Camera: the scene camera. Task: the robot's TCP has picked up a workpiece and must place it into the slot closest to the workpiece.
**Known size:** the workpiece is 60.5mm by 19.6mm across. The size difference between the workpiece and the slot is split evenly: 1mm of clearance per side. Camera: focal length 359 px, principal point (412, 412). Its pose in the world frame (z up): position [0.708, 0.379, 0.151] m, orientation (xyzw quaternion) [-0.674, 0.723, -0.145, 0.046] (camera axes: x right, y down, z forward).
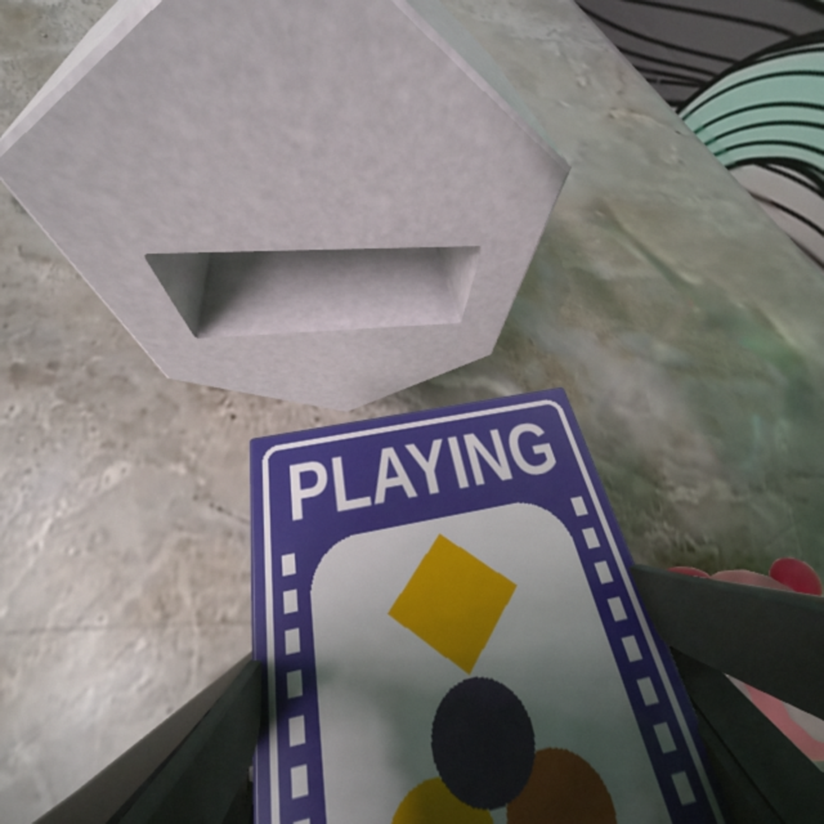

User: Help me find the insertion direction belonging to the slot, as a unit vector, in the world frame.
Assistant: [0.97, 0.04, -0.25]
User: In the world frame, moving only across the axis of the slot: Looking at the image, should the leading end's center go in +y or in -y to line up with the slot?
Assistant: +y
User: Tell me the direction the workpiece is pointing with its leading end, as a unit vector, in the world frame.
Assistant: [0.98, 0.08, -0.15]
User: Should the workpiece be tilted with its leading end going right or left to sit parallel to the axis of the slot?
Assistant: Right
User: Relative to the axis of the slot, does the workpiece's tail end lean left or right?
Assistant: Right
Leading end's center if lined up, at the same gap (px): (338, 403)
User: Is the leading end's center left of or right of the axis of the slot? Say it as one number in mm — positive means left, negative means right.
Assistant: -13.2
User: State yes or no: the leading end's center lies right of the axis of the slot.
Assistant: Yes
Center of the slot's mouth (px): (330, 294)
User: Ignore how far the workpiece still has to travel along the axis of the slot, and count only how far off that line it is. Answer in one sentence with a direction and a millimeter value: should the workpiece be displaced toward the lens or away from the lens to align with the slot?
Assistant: It should be displaced 13.6 mm toward the lens.
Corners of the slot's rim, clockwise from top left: (141, 253), (483, 245), (460, 323), (195, 338)
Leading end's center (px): (411, 428)
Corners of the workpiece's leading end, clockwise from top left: (247, 437), (564, 384), (531, 422), (281, 466)
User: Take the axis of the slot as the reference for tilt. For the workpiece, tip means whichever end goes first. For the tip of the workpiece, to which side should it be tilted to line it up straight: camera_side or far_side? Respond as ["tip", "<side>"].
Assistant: ["tip", "far_side"]
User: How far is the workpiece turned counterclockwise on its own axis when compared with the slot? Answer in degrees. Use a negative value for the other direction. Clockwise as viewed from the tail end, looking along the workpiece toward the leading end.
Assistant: +5
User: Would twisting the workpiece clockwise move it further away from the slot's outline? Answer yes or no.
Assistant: No
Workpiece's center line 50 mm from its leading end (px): (471, 719)
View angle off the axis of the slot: 41°
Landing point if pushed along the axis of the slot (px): (394, 332)
